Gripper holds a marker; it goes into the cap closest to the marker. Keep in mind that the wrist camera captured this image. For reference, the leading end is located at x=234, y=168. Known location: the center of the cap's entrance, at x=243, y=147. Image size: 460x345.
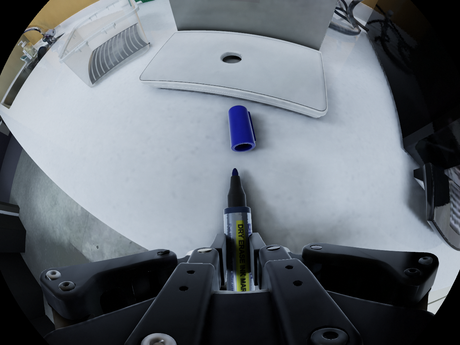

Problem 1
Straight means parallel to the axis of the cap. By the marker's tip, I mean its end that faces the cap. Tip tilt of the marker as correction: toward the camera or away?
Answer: As correction, the tip should be tilted 7° toward the camera.
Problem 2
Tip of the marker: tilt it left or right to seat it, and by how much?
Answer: Left by 3°
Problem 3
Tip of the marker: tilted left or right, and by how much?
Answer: Right by 3°
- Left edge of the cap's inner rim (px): x=234, y=148
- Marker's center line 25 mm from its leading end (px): x=236, y=201
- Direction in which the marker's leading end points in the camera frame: [-0.04, -0.93, 0.37]
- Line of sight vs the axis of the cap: 67 degrees
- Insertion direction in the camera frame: [-0.11, -0.96, 0.26]
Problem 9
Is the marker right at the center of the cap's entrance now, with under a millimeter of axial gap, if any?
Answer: No
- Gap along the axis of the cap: 15 mm
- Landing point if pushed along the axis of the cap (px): x=232, y=150
